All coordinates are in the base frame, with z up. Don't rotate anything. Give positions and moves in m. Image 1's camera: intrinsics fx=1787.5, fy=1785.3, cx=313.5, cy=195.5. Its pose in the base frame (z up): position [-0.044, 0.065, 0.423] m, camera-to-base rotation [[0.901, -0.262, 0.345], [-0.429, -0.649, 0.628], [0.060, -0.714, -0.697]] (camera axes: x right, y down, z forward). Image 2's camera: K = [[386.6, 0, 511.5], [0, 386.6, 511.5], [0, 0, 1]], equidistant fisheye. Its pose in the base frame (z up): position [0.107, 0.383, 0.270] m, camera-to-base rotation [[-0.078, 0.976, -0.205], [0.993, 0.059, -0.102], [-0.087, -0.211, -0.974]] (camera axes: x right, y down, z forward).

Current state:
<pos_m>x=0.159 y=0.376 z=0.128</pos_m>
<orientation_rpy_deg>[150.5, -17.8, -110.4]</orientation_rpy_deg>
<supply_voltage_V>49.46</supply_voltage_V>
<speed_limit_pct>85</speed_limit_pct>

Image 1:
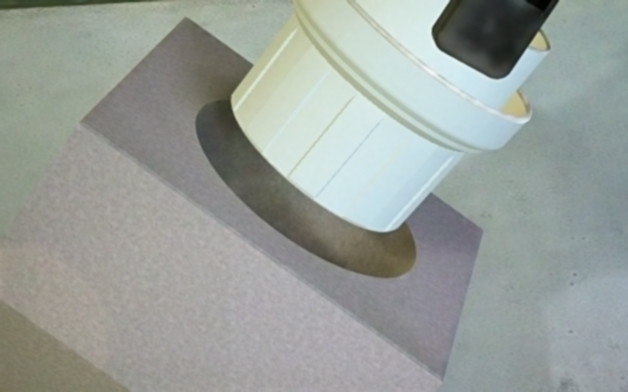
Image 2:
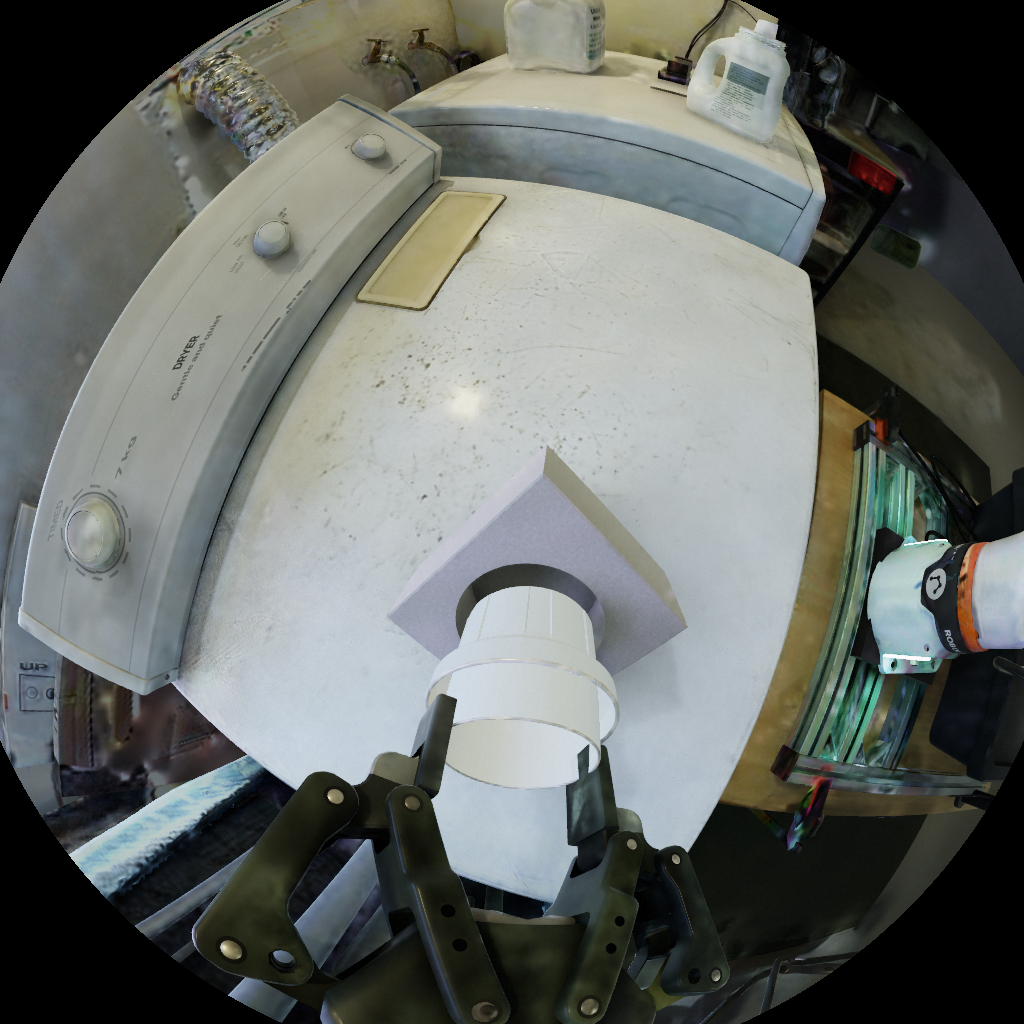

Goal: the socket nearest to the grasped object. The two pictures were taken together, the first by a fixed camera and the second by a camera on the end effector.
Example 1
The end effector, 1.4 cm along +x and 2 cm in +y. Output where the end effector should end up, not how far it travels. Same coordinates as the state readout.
x=0.173 y=0.396 z=0.128
